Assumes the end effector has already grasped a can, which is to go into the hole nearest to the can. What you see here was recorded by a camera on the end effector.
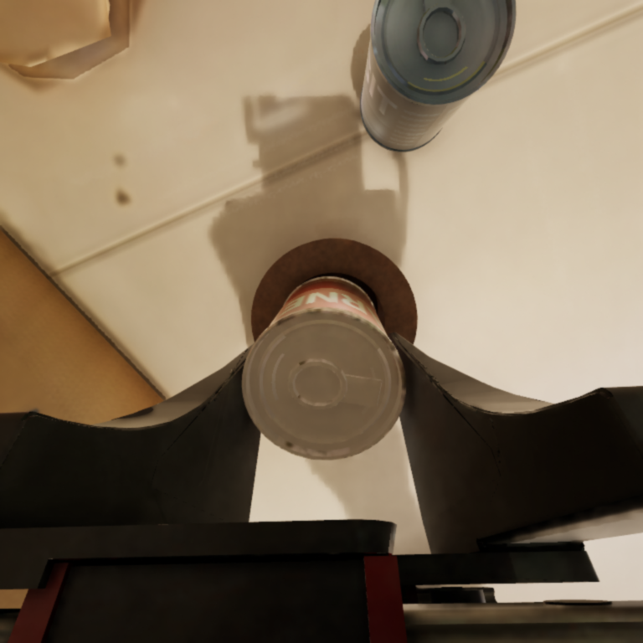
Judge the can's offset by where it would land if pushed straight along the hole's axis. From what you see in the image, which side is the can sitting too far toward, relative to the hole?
The left

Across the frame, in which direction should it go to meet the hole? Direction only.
right

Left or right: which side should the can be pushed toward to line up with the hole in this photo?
right
